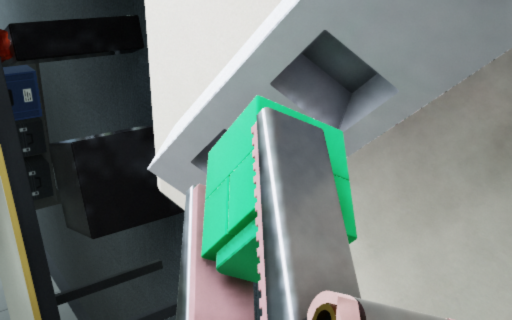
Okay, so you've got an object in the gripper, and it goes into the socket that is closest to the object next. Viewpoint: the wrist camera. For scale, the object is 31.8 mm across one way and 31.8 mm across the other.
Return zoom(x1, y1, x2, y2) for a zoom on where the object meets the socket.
zoom(140, 0, 450, 310)
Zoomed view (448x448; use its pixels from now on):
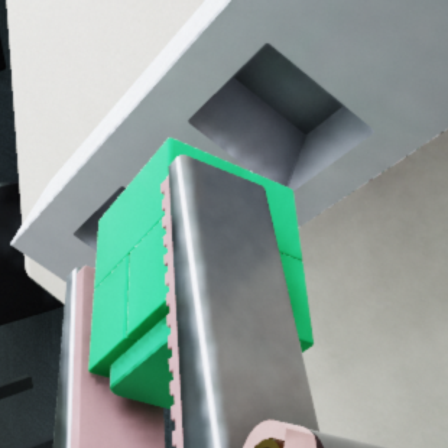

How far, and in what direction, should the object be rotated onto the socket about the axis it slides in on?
1.8 degrees clockwise

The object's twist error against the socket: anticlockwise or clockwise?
The twist error is anticlockwise.

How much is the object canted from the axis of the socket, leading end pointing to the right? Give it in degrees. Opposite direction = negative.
-19.4

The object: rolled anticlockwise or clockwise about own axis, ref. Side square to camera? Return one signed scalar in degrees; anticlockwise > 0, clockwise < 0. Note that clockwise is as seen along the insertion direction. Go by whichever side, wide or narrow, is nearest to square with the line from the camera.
-33.5

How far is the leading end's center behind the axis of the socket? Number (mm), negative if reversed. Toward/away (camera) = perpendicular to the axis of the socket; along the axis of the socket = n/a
6

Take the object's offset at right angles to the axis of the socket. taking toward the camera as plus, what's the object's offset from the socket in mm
-6 mm
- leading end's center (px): [193, 205]
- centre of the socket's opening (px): [277, 126]
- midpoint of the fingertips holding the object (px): [160, 242]
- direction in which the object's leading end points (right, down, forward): [0.00, -0.79, 0.62]
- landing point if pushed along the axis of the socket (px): [229, 125]
